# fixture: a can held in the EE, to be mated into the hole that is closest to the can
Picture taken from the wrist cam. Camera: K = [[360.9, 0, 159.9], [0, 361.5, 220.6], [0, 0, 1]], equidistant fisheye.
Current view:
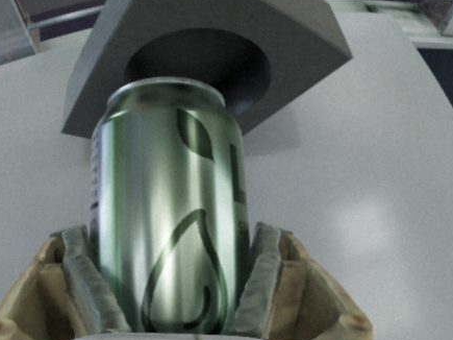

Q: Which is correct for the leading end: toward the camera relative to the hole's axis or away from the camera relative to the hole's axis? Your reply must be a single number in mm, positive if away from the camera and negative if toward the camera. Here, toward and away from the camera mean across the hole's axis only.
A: -1.7

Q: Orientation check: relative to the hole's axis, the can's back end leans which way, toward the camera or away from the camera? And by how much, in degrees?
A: 9° away

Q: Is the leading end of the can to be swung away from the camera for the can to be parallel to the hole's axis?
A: Yes

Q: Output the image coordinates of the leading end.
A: (165, 106)

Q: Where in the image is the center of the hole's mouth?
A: (198, 83)

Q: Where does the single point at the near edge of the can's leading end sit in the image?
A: (160, 75)

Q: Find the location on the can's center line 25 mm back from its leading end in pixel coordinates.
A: (167, 158)

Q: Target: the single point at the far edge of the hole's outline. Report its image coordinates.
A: (198, 123)

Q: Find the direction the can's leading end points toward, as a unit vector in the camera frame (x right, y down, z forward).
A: [-0.02, -0.99, 0.16]

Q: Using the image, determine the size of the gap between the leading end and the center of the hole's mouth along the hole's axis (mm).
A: 14.6

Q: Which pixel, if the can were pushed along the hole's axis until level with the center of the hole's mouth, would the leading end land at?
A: (164, 82)
